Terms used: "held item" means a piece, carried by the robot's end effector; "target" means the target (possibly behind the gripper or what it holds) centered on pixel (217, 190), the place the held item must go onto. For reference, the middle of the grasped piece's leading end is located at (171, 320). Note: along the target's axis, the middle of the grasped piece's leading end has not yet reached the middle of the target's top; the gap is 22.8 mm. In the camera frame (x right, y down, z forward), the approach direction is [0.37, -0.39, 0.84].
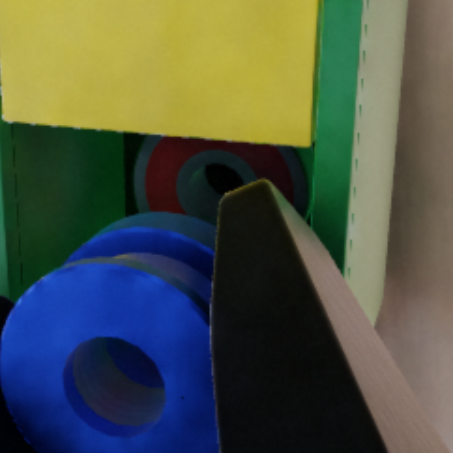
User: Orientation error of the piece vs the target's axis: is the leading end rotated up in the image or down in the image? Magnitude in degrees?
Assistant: 5° down

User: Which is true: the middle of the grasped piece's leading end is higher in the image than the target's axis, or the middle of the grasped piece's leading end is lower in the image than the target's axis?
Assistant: lower

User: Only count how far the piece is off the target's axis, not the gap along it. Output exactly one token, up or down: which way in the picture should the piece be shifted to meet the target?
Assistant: up

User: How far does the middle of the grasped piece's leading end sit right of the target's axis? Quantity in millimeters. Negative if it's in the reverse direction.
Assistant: 2.1

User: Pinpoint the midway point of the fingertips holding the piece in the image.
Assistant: (139, 267)

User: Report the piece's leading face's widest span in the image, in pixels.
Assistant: 229

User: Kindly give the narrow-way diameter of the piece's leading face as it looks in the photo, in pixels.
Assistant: 199

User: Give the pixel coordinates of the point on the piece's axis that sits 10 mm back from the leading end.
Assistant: (131, 366)

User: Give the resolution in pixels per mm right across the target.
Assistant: 9.4

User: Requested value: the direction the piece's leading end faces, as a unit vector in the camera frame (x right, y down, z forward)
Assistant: [0.39, -0.31, 0.87]

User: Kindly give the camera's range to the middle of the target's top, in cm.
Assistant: 11.6 cm

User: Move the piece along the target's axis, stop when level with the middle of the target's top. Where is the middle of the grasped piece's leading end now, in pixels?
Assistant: (234, 223)
